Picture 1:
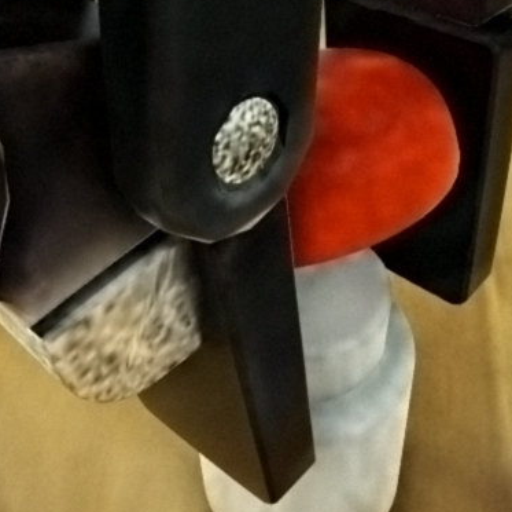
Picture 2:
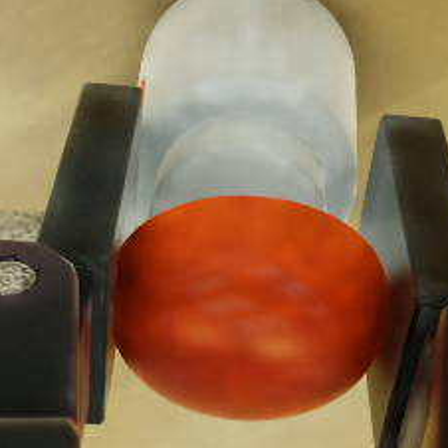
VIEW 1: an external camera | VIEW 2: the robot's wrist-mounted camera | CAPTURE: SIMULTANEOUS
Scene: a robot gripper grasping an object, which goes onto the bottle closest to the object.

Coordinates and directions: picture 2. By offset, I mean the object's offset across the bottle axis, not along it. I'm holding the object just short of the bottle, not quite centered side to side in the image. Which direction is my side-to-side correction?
Leftward.
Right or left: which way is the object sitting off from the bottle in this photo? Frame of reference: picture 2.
right
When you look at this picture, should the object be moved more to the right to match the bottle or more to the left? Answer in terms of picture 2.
left
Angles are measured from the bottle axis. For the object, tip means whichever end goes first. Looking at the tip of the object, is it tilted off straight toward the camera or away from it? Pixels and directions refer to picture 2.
Toward
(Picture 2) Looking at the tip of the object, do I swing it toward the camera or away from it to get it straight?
Away
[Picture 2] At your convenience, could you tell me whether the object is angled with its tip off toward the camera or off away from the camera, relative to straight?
Toward
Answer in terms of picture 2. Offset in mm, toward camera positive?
2.3 mm
